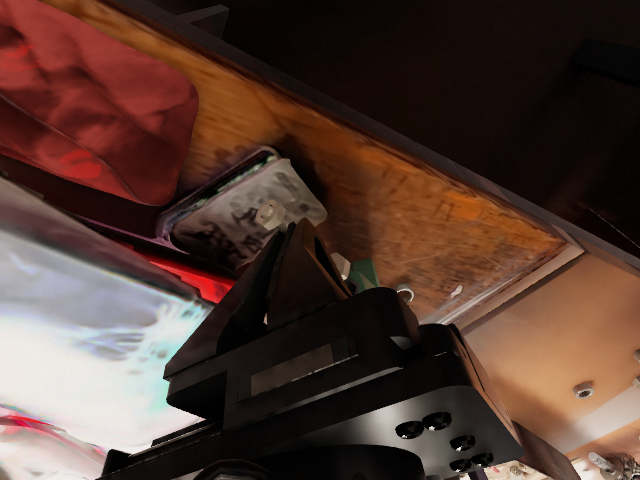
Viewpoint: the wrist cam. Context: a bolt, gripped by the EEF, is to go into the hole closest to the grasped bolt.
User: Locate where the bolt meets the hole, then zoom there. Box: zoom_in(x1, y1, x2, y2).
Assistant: zoom_in(270, 180, 430, 340)
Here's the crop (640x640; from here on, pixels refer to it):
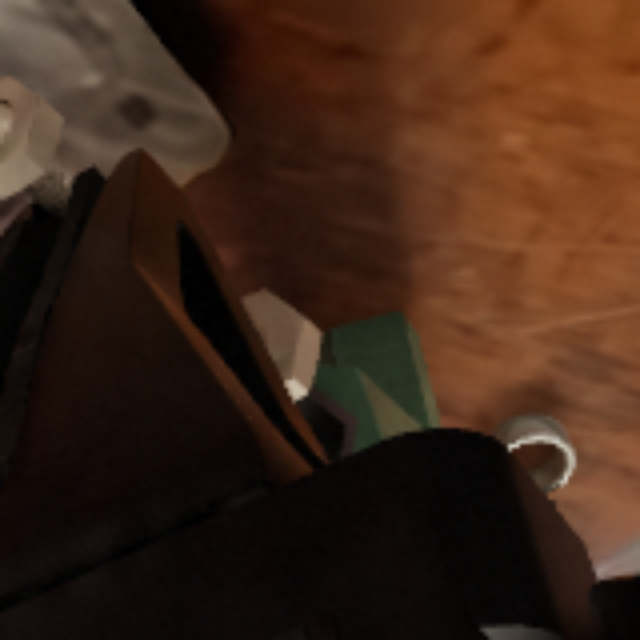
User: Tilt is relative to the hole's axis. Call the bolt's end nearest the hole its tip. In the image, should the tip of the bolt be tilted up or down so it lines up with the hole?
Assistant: up
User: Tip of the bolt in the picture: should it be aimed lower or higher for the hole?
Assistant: higher
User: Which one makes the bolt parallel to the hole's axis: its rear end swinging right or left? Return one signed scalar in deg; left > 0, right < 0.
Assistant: -4
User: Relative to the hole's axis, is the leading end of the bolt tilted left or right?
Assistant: Right
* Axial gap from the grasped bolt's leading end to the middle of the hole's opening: 21.9 mm
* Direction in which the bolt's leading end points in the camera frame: [0.49, 0.44, 0.75]
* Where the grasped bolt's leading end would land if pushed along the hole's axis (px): (328, 409)
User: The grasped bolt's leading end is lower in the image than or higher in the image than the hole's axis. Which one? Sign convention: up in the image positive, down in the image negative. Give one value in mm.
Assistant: 5.5
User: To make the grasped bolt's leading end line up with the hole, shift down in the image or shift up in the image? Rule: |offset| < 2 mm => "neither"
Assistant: Down
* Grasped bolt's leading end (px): (270, 362)
